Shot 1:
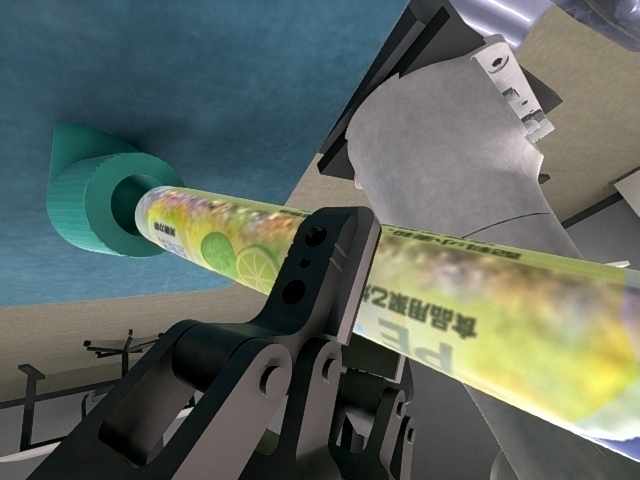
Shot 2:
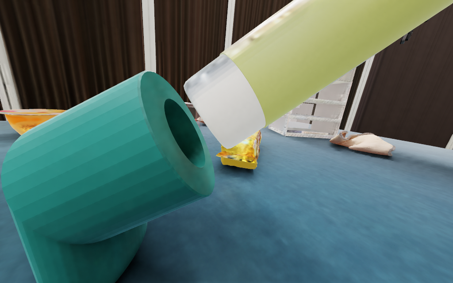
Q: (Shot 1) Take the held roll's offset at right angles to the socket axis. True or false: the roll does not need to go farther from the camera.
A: True
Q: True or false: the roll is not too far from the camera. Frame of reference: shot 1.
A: False
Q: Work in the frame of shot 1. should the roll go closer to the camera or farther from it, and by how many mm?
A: closer to the camera, 5.5 mm
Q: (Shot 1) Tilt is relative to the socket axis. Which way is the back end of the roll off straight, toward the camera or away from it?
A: Toward the camera, by 6°.
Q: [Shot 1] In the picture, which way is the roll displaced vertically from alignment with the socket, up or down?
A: Down
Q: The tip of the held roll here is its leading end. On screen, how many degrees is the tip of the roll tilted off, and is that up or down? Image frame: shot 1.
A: 7°, up
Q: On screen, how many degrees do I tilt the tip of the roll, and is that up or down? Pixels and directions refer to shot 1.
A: 7°, down
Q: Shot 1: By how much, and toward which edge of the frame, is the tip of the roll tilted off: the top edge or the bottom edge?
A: 7° toward the top edge
